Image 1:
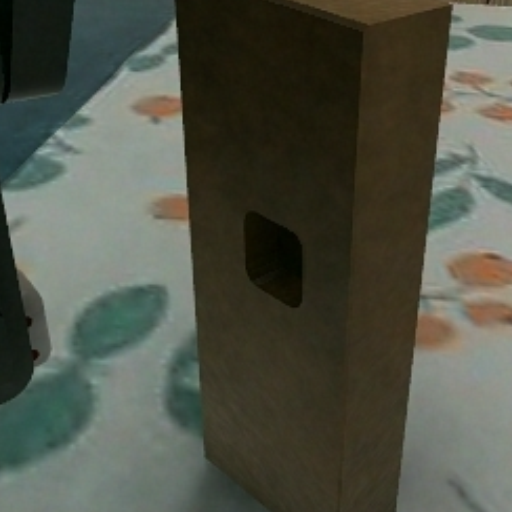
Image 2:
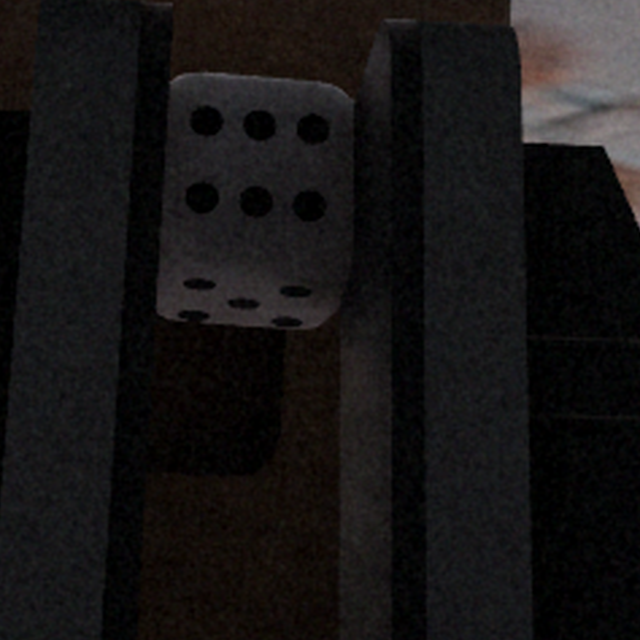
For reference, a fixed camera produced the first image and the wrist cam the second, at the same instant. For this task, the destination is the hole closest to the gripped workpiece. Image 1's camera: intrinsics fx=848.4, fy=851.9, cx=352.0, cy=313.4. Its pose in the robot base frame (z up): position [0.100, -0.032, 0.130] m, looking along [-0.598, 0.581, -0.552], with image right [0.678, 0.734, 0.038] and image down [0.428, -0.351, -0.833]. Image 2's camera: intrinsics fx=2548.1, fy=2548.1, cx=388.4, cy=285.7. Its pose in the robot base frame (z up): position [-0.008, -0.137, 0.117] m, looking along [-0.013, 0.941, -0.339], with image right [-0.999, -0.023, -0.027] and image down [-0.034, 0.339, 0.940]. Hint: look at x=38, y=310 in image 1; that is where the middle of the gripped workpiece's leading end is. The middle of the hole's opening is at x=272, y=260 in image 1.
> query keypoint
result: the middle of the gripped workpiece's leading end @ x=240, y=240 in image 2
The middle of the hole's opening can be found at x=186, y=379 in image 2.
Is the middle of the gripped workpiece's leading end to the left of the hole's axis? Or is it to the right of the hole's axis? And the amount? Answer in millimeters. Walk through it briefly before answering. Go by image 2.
Leading end at x=240, y=240, hole at x=186, y=379
Gap along the axis ≈ 36.9 mm
Pushed straight in, it lands at x=286, y=421
Its miss has a component of 83.9 px to the right
Scale that way ≈ 13.7 px/mm
Offset = 83.9 / 13.7 = 6.1 mm
So: right, 6.1 mm

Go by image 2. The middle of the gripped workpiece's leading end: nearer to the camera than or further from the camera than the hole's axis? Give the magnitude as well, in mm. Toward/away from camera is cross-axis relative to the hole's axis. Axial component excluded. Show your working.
Image 2: leading end at x=240, y=240, hole at x=186, y=379
Image 1: leading end at x=38, y=310, hole at x=272, y=260
Let g be the gap along the axis, d the offset away from image 2's camera, and s the offset to the right in image 2
s ≈ 6.1 mm
In image 2 it looks 6.7 mm out along the axis: 0.33 g + 0.94 d - 0.05 s = 6.7
In image 1 it looks 32.7 mm out along the axis: 0.82 g + 0.18 d + 0.54 s = 32.7
Solving: g = 37.1 mm, d = -5.6 mm
So: nearer, 5.6 mm

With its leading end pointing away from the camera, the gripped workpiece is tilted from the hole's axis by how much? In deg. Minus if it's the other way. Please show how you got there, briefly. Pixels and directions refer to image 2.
Leading end at x=240, y=240
10 mm back along its center line: x=254, y=178
If it were straight, that would be at x=224, y=176
The difference has a component of 9.4 px nearer to the camera
At about 16.58 px/mm, that's 9.4 / 16.58 = 0.6 mm
Its tail end leans asin(0.6 / 10) = 3° that way, so its leading end points further from the camera
So: +3

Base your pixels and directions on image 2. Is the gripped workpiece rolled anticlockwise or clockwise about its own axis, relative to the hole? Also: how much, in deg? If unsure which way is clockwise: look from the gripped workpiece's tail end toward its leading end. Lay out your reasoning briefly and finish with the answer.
Across its leading end, its midline runs from x=144, y=233 to x=337, y=247
Matched to the hole, that would run from x=144, y=232 to x=337, y=248
So it's rolled about 1° anticlockwise
So: anticlockwise, 1 deg

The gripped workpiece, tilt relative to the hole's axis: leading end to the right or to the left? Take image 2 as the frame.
left
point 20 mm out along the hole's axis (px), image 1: x=172, y=305
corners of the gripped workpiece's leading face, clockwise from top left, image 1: x=17, y=256, x=46, y=293, x=59, y=364, x=31, y=325
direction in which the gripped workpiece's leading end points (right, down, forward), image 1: [0.80, -0.30, 0.51]
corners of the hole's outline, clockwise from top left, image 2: x=97, y=285, x=288, y=291, x=277, y=477, x=81, y=470
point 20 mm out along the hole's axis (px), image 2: x=152, y=287
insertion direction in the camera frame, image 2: [0.04, 0.34, 0.94]
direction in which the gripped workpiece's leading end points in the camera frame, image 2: [-0.13, 0.33, 0.93]
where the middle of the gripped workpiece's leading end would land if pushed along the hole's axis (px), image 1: x=242, y=227

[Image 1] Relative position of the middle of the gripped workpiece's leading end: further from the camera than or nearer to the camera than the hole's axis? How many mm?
further, 4.3 mm

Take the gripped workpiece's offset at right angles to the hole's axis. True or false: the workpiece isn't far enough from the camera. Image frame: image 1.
False

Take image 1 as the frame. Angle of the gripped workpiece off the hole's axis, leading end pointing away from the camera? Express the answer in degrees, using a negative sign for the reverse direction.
-8

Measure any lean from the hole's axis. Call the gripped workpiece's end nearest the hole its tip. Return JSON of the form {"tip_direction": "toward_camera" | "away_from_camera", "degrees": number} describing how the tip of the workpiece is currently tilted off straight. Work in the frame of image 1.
{"tip_direction": "toward_camera", "degrees": 8}
